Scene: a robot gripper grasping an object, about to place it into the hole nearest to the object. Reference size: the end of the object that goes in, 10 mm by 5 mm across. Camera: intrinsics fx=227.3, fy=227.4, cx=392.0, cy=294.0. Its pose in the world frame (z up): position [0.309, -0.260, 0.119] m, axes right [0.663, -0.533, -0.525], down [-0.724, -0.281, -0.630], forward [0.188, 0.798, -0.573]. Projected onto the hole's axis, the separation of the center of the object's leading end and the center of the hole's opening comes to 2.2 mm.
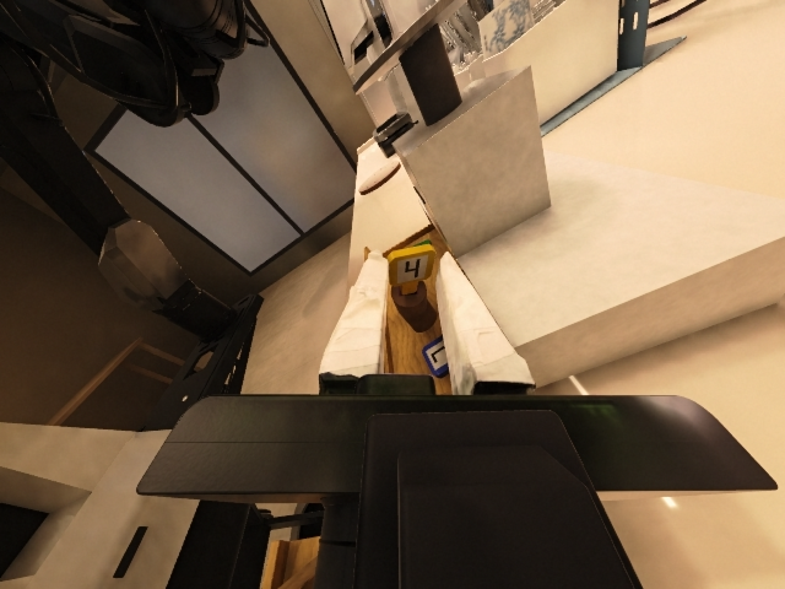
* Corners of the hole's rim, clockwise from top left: (399, 286), (416, 285), (417, 293), (400, 295)
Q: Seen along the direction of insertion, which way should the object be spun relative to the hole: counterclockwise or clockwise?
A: It should be spun clockwise.
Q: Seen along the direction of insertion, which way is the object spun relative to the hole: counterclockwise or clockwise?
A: It's spun counterclockwise.
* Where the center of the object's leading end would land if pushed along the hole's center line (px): (408, 293)
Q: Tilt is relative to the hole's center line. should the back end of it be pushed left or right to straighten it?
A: left
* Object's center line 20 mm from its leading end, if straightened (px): (404, 278)
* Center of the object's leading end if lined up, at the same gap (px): (408, 289)
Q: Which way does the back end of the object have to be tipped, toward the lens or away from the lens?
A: Toward the lens
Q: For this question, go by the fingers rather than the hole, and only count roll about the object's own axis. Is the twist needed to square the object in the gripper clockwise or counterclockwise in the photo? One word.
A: clockwise
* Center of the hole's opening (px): (408, 290)
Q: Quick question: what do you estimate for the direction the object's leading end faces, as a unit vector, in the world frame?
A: [-0.24, 0.51, -0.82]
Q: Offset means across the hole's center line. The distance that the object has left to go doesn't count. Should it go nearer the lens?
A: No
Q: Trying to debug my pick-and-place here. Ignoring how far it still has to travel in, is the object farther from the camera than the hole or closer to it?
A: Closer
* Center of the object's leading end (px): (408, 292)
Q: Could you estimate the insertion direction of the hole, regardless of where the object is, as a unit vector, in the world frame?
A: [0.00, 0.54, -0.84]
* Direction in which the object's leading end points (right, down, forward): [0.00, 0.55, 0.84]
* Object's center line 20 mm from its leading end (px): (410, 273)
